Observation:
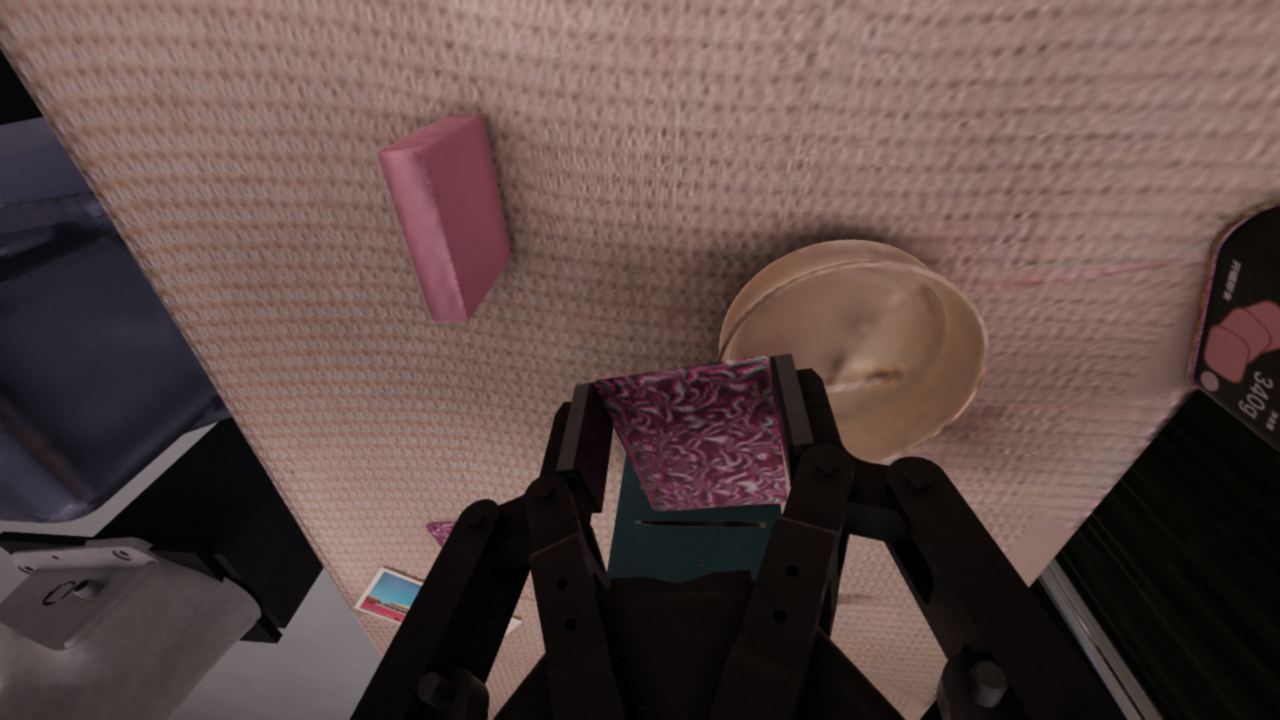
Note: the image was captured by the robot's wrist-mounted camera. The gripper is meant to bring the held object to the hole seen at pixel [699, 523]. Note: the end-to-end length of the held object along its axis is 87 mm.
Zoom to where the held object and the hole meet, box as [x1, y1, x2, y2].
[510, 250, 940, 680]
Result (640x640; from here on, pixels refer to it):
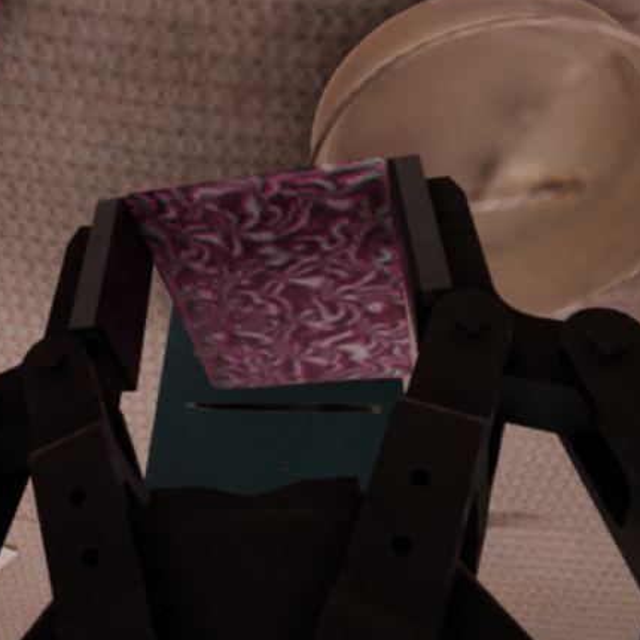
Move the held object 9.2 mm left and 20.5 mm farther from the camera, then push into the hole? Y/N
No. Tilt the held object's tail end 8.2 degrees right and 9.3 degrees farther from the camera, pivoting on its leading end. Then make that move, and guide it straight in.
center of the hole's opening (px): [282, 406]
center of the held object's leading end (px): [310, 382]
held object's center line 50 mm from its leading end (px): [280, 280]
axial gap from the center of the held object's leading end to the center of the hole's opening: 39.0 mm
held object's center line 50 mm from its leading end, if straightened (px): [309, 253]
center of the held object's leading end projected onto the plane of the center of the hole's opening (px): [311, 461]
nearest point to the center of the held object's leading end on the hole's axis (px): [278, 328]
